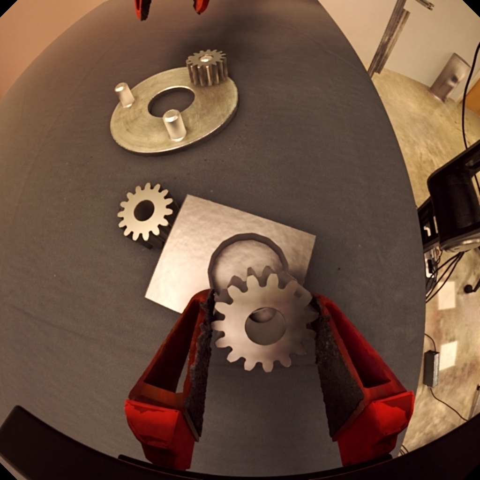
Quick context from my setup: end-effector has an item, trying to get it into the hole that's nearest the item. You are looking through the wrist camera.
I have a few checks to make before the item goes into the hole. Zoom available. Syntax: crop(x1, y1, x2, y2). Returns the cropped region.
crop(140, 180, 410, 450)
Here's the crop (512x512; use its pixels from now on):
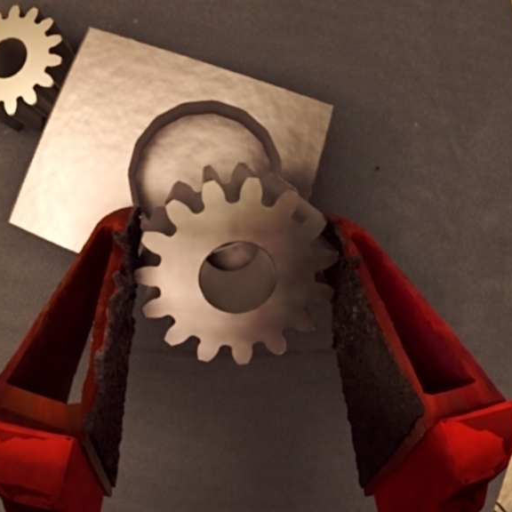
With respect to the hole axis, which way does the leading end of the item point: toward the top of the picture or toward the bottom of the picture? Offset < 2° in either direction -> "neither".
up
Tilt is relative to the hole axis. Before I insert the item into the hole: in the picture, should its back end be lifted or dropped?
Lifted
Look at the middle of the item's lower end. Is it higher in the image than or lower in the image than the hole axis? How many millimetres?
lower, 18.9 mm
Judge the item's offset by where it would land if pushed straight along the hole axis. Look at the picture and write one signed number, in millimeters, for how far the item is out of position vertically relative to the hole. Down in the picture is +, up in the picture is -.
+18.9 mm
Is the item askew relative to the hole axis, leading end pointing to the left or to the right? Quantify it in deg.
right, 1°
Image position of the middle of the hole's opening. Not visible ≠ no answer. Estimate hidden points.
[205, 174]
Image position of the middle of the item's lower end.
[230, 243]
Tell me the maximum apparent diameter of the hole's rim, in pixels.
154 px
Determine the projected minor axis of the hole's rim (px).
152 px
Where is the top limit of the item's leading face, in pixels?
[230, 161]
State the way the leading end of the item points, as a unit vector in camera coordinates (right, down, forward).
[0.03, 0.01, 1.00]
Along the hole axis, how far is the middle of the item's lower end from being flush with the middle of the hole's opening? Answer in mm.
Unclear from nearly end-on: roughly 1 to 14 mm. A side view would settle it.
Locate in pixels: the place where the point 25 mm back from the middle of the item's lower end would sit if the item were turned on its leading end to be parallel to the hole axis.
[239, 247]
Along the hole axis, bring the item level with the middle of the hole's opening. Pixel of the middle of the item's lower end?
[228, 242]
